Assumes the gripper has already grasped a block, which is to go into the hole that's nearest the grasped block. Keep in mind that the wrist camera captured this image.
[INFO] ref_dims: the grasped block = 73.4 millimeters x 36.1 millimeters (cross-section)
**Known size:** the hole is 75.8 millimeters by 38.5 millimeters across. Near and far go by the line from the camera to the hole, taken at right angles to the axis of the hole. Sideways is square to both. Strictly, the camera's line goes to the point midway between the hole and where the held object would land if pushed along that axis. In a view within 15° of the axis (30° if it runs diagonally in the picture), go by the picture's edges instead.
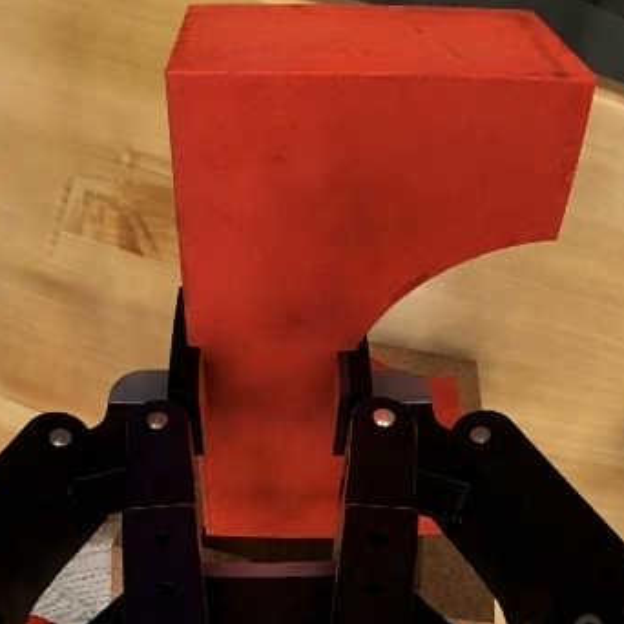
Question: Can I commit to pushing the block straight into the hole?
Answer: No. Swing the block's tail end 5.1° right and 9.7° away from the camera, pivoting on its leading end. Turn it 9.9° clockwise, as seen from its tail end. Then slide it straight in.
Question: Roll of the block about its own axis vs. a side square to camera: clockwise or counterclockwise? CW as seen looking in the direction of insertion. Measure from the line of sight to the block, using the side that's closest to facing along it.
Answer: counterclockwise
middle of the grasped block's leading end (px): [327, 489]
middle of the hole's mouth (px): [314, 526]
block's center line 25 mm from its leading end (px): [334, 445]
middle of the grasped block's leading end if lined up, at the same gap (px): [327, 490]
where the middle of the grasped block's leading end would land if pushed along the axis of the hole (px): [314, 525]
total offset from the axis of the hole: 0.3 mm
